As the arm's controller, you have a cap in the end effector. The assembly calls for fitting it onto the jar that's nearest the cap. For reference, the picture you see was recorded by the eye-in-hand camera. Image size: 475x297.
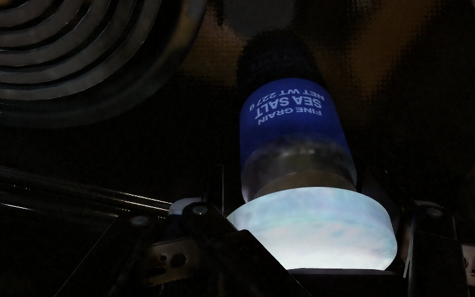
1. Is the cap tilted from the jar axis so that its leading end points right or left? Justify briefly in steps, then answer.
Leading end at [302, 235]
10 mm back along its center line: [305, 260]
If it were straight, that would be at [306, 258]
The difference has a component of 1.0 px left
At about 2.72 px/mm, that's 1.0 / 2.72 = 0.4 mm
Its back end leans asin(0.4 / 10) = 2° that way, so its leading end points right
Final answer: right
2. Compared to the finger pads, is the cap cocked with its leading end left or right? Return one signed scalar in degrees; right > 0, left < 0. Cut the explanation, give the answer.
-1
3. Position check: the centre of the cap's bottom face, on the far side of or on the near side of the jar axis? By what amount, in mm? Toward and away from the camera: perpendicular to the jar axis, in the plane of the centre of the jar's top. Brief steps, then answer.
Leading end at [302, 235], jar at [303, 210]
Gap along the axis ≈ 39.3 mm
Pushed straight on, it lands at [288, 165]
Its miss has a component of 46.5 px to the near side
Scale that way ≈ 1.33 px/mm
Offset = 46.5 / 1.33 = 35.0 mm
Final answer: 35.0 mm to the near side
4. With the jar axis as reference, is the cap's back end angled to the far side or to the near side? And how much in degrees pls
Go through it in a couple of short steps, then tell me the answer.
If it were straight, the cap would be seen about 56° from end-on
It's seen about 62° from end-on
Its back end leans 62 - 56 = 6° to the far side, so its leading end points to the near side
Final answer: 6 degrees to the far side
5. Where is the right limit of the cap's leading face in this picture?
[389, 224]
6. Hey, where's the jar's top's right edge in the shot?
[359, 200]
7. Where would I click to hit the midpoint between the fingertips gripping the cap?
[291, 180]
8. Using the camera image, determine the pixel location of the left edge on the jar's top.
[249, 219]
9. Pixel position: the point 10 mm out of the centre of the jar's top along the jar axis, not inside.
[306, 225]
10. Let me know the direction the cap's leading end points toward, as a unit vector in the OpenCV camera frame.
[-0.02, -0.75, 0.66]
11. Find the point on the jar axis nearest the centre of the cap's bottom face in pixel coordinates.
[317, 279]
